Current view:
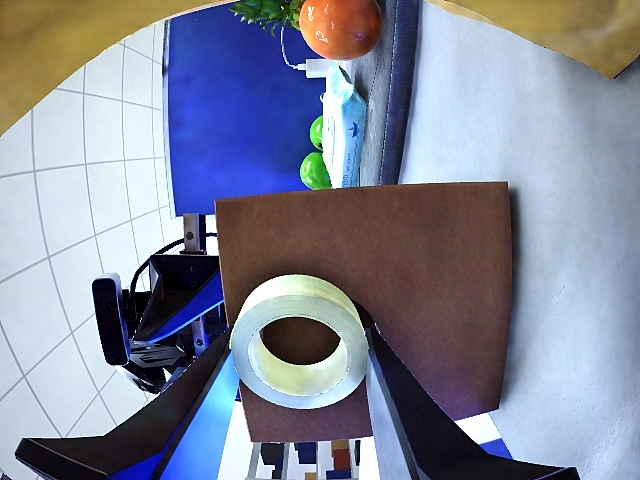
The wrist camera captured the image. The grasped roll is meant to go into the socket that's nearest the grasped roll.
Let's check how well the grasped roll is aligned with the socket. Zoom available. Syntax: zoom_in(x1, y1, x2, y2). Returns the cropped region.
zoom_in(140, 160, 460, 480)
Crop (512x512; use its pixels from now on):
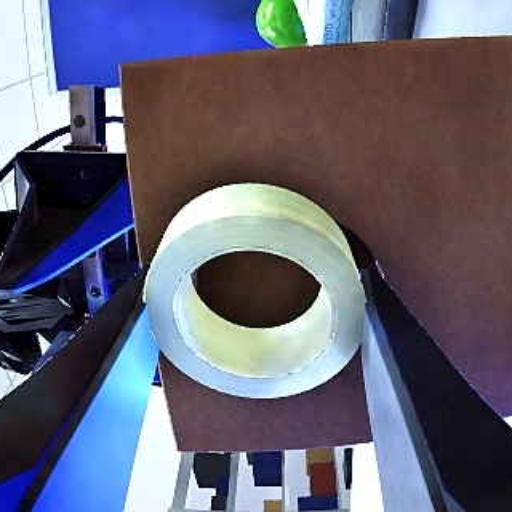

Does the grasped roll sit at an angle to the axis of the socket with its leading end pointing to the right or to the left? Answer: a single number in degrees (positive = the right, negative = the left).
-1

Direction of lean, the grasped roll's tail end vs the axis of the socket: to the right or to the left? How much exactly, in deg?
1° right

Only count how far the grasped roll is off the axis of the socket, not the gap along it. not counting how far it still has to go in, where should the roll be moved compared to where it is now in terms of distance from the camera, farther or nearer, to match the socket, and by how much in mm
farther, 9 mm

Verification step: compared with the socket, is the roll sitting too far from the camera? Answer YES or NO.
NO

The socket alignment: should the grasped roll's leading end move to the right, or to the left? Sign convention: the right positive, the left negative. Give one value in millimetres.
+8

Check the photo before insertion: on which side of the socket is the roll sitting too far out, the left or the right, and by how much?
The left, 8 mm

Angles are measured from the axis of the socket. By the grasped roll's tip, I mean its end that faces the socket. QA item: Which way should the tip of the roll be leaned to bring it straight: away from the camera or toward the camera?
The tip should be leaned 10° away from the camera.

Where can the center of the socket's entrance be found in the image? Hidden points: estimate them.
(288, 305)

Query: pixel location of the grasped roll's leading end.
(256, 274)

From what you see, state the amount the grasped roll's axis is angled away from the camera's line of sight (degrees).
30

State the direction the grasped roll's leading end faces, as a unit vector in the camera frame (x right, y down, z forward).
[-0.02, -0.23, 0.97]

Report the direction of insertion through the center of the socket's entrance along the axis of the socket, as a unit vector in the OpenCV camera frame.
[0.00, -0.05, 1.00]

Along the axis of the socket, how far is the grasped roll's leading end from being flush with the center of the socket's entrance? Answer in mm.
4 mm

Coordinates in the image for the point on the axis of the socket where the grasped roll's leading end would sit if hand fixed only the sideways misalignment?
(288, 312)

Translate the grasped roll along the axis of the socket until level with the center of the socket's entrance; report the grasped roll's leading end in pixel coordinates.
(257, 268)
